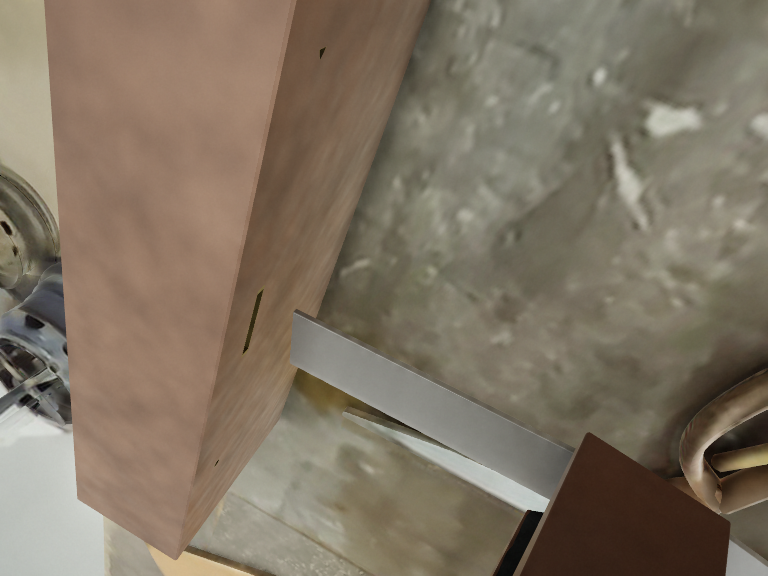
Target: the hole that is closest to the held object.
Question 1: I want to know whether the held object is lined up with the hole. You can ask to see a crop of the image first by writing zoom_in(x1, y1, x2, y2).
zoom_in(150, 80, 610, 540)
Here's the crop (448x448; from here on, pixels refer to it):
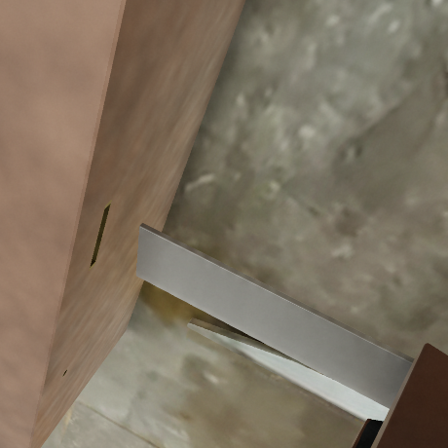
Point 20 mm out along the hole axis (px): [174, 279]
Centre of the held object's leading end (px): [138, 249]
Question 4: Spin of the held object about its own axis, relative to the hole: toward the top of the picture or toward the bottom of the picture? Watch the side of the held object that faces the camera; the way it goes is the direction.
Down
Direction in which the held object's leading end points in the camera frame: [-0.88, -0.43, 0.20]
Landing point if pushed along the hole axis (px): [109, 233]
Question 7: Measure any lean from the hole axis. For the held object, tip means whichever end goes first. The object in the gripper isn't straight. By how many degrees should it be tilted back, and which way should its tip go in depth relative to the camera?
6.7°, tip toward the camera
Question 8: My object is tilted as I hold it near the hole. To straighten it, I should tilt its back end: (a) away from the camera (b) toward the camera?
a
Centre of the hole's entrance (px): [99, 236]
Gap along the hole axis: 8.1 mm
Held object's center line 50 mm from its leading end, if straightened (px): [323, 355]
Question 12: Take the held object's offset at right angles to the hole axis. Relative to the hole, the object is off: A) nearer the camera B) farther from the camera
B
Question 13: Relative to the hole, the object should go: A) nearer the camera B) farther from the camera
A
